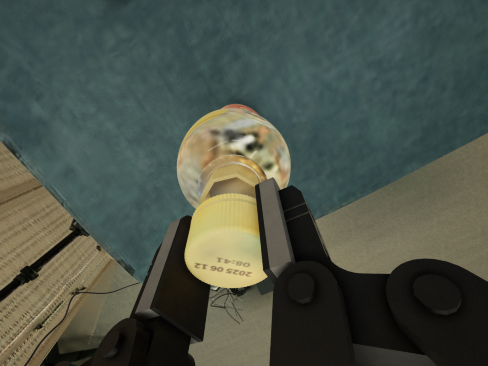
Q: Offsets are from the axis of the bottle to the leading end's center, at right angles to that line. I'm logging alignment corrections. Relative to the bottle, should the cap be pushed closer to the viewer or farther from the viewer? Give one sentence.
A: It should be pushed closer to the viewer.
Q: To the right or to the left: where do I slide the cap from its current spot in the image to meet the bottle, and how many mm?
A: To the left, 1 mm
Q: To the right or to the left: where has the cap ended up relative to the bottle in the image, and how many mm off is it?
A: To the right, 1 mm
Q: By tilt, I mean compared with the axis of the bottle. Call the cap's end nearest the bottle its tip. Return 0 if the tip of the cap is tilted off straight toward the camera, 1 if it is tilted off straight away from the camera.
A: 0
